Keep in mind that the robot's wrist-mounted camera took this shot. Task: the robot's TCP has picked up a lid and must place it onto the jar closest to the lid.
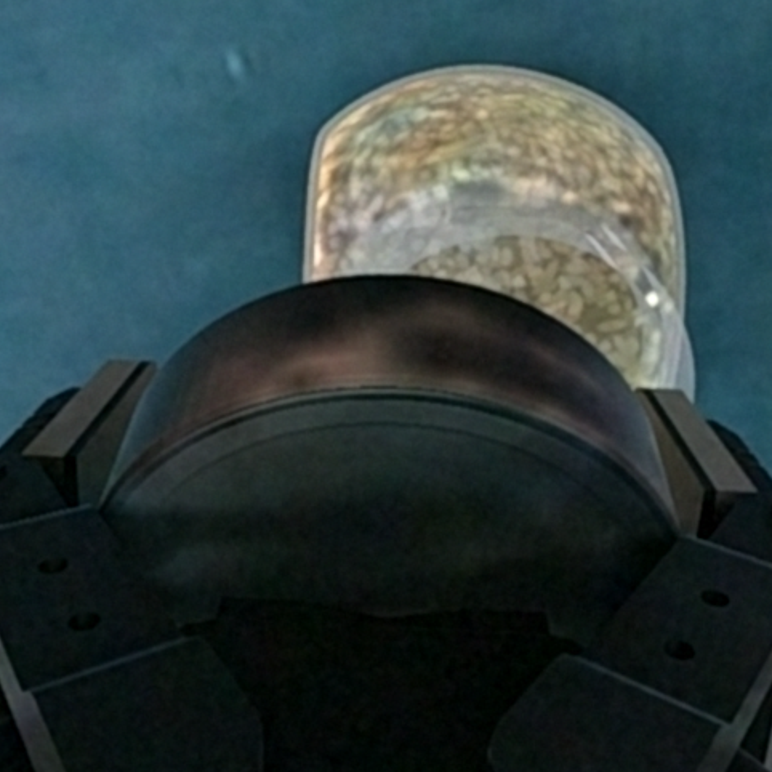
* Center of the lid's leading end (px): (392, 496)
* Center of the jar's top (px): (506, 400)
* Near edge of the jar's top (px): (484, 216)
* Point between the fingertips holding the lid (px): (394, 422)
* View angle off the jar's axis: 25°
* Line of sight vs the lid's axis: 44°
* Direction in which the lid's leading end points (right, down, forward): [0.01, -0.55, 0.83]
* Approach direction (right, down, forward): [-0.02, -0.33, 0.94]
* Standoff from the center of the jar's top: 34.5 mm
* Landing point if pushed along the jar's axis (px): (392, 388)
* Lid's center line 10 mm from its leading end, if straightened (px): (391, 539)

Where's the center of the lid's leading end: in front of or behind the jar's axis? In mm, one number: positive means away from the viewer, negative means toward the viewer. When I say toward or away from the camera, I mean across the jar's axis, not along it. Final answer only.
-4.8

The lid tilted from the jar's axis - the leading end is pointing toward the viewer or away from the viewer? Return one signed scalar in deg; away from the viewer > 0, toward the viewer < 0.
-14

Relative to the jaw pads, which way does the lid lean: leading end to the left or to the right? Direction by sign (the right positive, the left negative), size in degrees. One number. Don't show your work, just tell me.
0

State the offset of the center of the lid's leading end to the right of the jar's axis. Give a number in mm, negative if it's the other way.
-17.9

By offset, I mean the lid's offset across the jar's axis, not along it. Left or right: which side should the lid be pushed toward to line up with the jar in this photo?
right

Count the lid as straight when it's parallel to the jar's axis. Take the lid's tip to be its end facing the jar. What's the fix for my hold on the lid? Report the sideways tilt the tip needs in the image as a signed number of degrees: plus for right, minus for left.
-4°

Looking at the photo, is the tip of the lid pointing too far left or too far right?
It's pointing too far right.
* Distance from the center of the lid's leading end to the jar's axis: 18.5 mm
